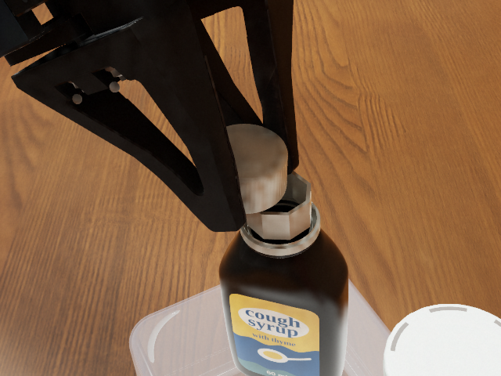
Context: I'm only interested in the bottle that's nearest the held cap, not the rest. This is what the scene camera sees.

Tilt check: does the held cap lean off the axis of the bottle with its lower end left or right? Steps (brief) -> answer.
Lower end at [244, 182]
10 mm back along its center line: [244, 162]
If it were straight, that would be at [242, 161]
The difference has a component of 2.5 px right
At about 2.93 px/mm, that's 2.5 / 2.93 = 0.9 mm
Its back end leans asin(0.9 / 10) = 5° that way, so its lower end points left
Final answer: left

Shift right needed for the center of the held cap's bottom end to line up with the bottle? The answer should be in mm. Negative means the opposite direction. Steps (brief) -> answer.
Lower end at [244, 182], bottle at [277, 191]
Gap along the axis ≈ 3.9 mm
Pushed straight on, it lands at [245, 190]
Its miss has a component of 32.6 px left
Scale that way ≈ 2.82 px/mm
Offset = 32.6 / 2.82 = 11.6 mm
Final answer: 11.6

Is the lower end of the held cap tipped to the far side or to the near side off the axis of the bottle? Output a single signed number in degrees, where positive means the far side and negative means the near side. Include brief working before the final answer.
Lower end at [244, 182]
10 mm back along its center line: [244, 162]
If it were straight, that would be at [242, 161]
The difference has a component of 1.0 px to the near side
At about 1.9 px/mm, that's 1.0 / 1.9 = 0.5 mm
Its back end leans asin(0.5 / 10) = 3° that way, so its lower end points to the far side
Final answer: 3

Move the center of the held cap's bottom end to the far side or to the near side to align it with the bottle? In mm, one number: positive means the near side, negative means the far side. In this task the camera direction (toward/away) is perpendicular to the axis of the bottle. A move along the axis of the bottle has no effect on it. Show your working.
Lower end at [244, 182], bottle at [277, 191]
Gap along the axis ≈ 3.9 mm
Pushed straight on, it lands at [245, 190]
Its miss has a component of 3.8 px to the far side
Scale that way ≈ 1.93 px/mm
Offset = 3.8 / 1.93 = 2.0 mm
Final answer: 2.0
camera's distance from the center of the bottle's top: 24.6 cm
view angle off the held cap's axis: 45 deg
